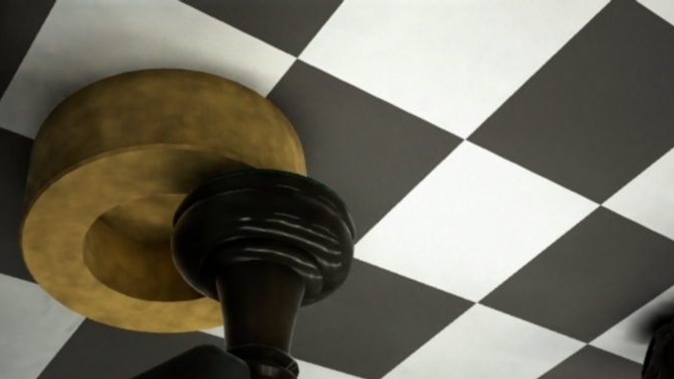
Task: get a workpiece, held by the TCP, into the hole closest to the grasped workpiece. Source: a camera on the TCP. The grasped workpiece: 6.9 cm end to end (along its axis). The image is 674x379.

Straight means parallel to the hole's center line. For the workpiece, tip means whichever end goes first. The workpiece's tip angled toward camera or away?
toward
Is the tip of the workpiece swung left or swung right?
It's swung right.
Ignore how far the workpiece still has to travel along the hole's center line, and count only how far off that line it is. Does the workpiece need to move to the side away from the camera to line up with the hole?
Yes
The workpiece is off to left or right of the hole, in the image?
Right
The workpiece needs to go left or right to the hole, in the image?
Left
